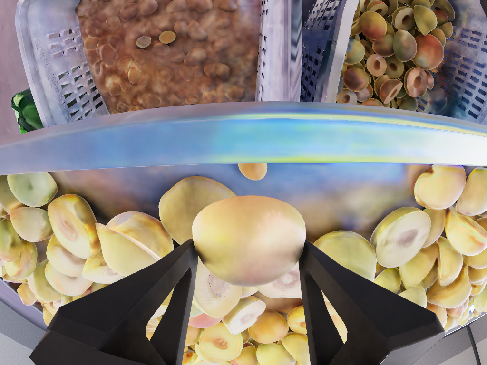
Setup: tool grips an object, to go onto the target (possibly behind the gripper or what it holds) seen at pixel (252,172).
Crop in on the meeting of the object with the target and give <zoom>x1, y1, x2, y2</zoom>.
<zoom>160, 130, 320, 290</zoom>
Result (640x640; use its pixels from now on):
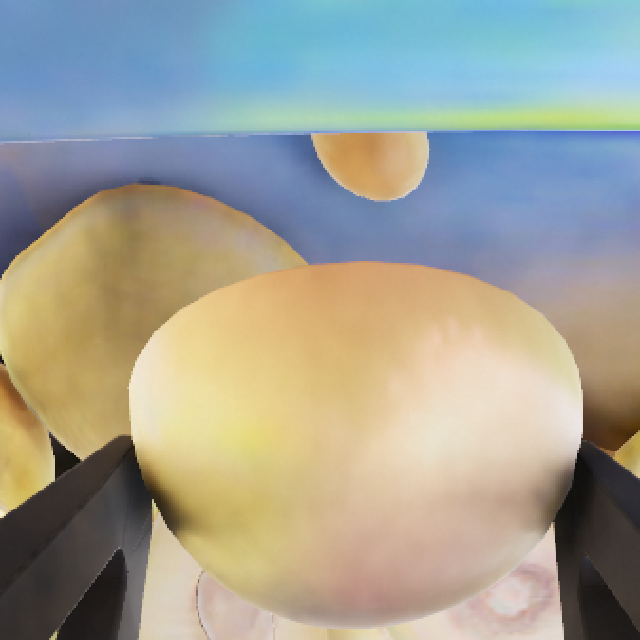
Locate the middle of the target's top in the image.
(370, 168)
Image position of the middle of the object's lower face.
(358, 415)
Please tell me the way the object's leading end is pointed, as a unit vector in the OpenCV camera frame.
[0.02, -0.68, 0.73]
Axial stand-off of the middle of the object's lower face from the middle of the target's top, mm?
46.4 mm
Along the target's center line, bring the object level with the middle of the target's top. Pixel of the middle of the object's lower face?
(358, 187)
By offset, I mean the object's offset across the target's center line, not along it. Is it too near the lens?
No
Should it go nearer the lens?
Yes
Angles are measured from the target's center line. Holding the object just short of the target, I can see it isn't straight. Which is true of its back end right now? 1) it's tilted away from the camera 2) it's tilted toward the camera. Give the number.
1
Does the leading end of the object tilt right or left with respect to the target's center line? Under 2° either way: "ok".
ok
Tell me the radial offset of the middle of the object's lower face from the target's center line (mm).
4.3 mm
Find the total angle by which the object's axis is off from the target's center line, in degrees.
4.8°
